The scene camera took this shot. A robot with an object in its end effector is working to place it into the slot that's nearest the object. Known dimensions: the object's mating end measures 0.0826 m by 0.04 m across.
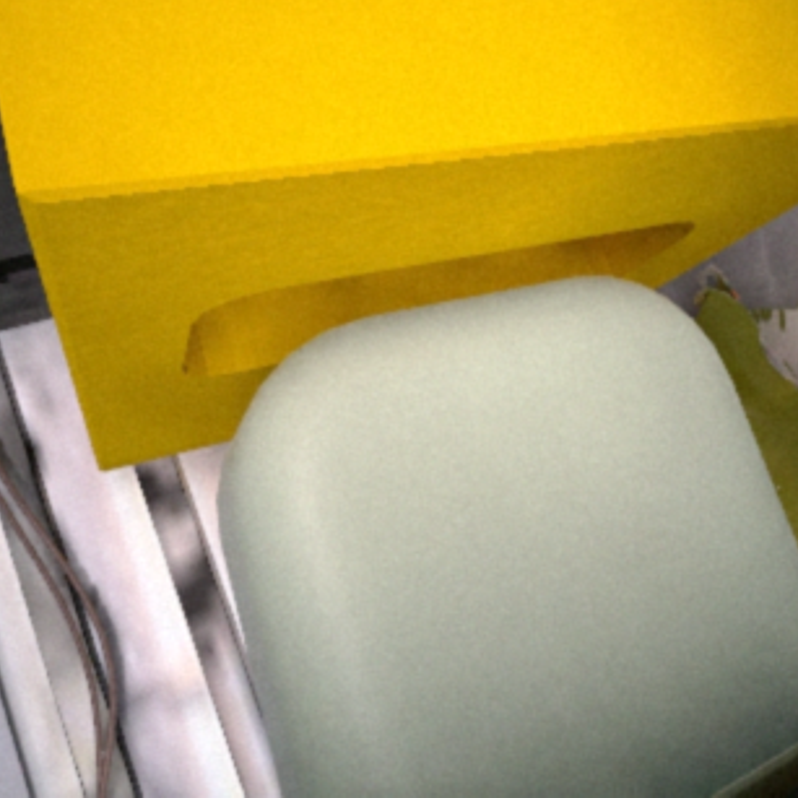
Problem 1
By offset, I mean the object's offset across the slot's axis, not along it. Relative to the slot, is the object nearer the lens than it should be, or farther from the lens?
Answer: Farther
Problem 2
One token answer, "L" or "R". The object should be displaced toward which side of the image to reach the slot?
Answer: R
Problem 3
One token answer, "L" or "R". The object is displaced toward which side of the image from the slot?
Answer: L
